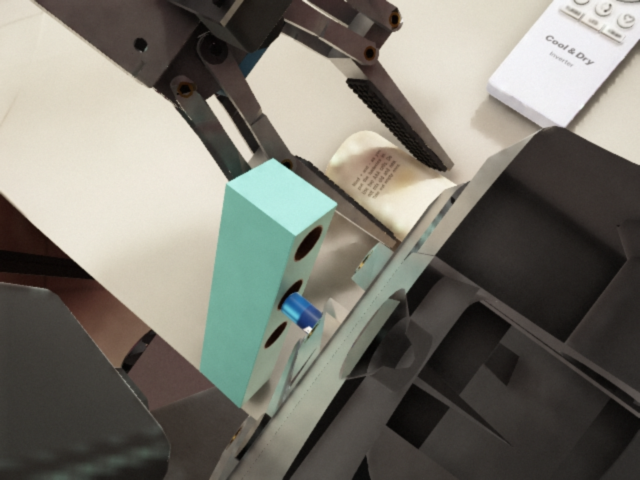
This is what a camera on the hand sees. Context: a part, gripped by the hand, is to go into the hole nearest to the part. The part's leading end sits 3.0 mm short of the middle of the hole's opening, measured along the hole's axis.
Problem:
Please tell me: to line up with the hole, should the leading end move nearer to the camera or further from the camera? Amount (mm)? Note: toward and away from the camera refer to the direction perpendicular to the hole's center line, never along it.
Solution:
7 mm further
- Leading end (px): (288, 301)
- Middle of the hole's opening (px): (290, 294)
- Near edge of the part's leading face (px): (285, 298)
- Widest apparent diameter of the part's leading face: 25 px
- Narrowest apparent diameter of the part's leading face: 8 px
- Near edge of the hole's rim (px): (286, 291)
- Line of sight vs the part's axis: 71°
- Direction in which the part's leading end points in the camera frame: [-0.75, -0.56, 0.35]
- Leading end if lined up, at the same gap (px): (295, 299)
